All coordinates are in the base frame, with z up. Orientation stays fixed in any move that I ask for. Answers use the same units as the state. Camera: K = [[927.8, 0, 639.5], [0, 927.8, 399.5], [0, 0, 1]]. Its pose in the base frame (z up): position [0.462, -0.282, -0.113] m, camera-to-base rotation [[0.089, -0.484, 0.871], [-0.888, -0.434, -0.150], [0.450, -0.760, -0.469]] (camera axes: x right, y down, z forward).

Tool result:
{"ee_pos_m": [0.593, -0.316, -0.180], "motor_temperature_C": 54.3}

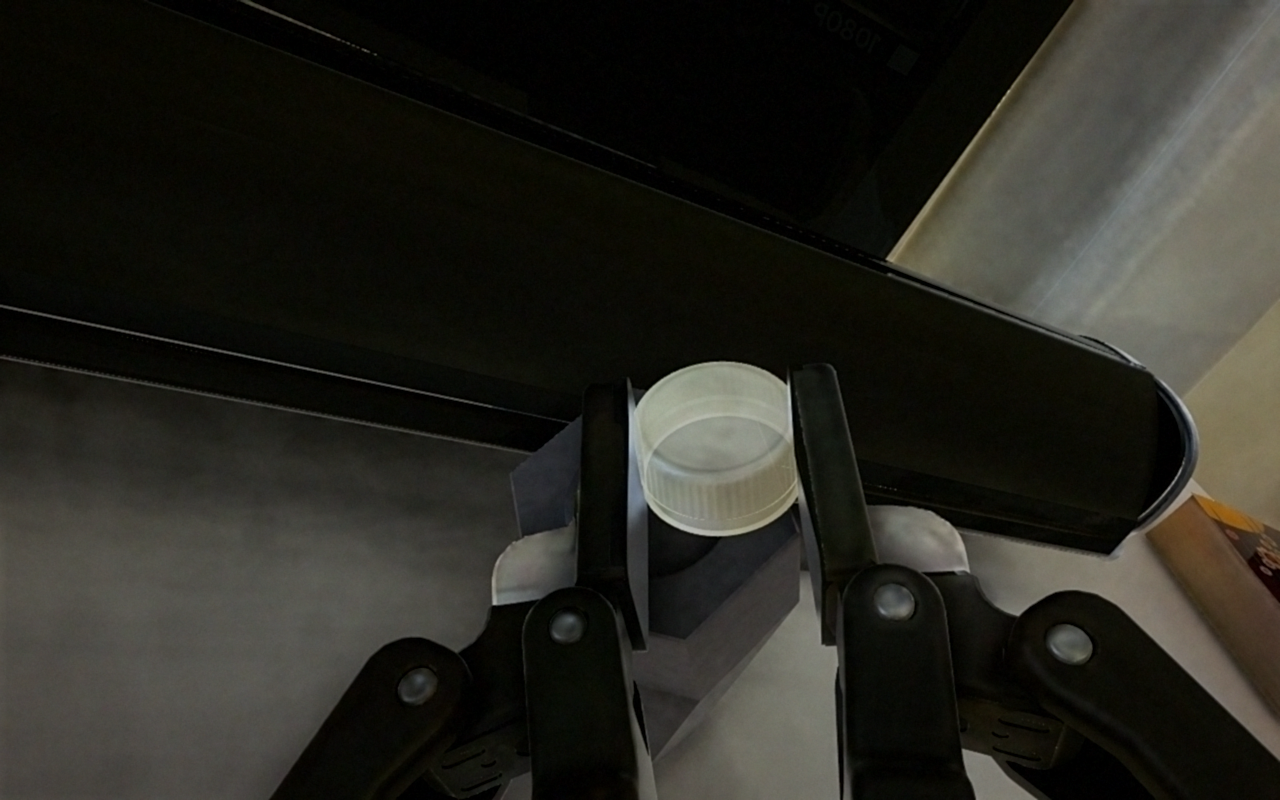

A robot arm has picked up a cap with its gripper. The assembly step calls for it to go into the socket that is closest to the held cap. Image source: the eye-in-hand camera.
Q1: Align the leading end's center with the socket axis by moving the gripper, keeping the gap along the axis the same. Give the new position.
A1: [0.591, -0.306, -0.188]
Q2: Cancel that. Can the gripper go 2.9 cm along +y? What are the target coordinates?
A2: [0.593, -0.287, -0.180]
